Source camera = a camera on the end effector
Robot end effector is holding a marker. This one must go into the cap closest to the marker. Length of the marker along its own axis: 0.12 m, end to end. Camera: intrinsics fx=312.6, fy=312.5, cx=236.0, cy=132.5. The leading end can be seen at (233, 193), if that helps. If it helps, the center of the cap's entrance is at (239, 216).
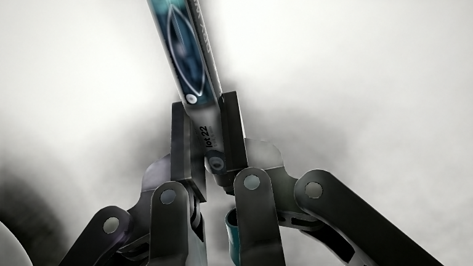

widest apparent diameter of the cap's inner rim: 26 px
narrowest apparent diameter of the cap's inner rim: 18 px
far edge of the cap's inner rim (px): (237, 208)
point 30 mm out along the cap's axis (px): (225, 172)
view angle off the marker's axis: 40°
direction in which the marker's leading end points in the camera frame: [0.18, 0.75, 0.64]
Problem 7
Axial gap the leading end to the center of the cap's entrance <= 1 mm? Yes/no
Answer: no
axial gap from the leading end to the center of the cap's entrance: 14 mm
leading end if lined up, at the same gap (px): (233, 196)
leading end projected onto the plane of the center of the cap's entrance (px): (239, 213)
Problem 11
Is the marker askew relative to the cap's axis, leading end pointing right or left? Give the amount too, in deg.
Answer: 1° left
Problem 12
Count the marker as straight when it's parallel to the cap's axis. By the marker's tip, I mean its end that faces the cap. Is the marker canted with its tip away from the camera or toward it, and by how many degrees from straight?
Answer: Tip away from the camera, 12°
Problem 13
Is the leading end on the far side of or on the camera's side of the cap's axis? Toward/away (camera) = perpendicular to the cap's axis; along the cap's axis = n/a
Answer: far side
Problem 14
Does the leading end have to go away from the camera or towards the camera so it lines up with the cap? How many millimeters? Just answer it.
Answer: 2 mm towards
